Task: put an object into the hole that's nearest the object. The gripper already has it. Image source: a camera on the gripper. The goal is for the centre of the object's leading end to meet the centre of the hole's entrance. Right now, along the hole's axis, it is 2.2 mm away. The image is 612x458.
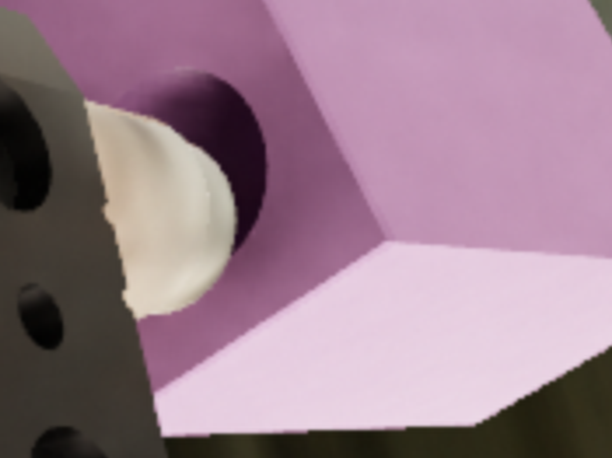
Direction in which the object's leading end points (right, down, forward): [0.69, 0.12, 0.72]
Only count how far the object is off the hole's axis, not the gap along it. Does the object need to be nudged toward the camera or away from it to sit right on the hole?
Away from it
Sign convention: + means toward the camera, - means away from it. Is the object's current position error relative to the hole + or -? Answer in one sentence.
The error is +.
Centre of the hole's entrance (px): (176, 173)
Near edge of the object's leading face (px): (245, 236)
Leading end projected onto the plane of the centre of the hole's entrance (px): (190, 230)
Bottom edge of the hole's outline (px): (166, 279)
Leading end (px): (170, 228)
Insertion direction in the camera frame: [0.70, 0.05, 0.71]
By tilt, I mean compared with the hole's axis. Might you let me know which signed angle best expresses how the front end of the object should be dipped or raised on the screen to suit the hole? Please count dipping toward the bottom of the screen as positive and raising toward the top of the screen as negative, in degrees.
-4°
